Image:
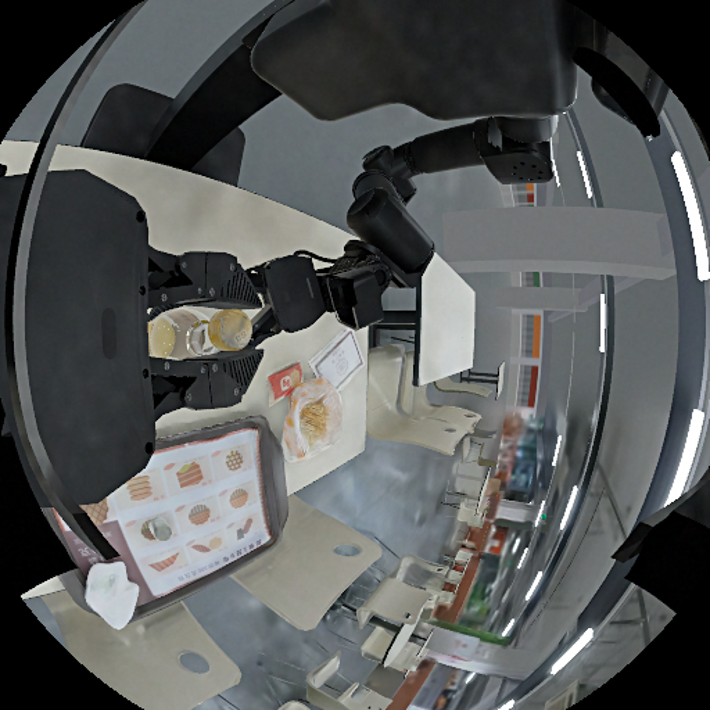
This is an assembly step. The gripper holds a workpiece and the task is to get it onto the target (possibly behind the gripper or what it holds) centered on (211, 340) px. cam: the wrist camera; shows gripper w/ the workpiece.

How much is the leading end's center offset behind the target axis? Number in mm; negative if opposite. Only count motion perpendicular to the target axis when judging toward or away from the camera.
+5.5
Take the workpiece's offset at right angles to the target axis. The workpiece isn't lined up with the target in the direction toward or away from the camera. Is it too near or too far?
Too far
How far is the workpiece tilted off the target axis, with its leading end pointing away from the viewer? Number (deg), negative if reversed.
-2
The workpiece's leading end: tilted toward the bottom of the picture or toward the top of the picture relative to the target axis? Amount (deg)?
0 degrees
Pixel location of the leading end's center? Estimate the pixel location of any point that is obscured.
x=224, y=330
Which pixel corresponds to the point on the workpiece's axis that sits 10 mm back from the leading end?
x=231, y=329
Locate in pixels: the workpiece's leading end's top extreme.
x=224, y=309
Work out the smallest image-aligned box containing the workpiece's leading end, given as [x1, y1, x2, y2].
[207, 309, 240, 350]
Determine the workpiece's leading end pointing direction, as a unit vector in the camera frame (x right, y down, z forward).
[-0.85, -0.04, 0.52]
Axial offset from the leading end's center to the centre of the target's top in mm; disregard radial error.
12.2 mm
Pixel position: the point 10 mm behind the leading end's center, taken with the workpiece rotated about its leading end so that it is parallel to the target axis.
x=231, y=329
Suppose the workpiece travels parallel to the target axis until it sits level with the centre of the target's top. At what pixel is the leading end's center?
x=217, y=330
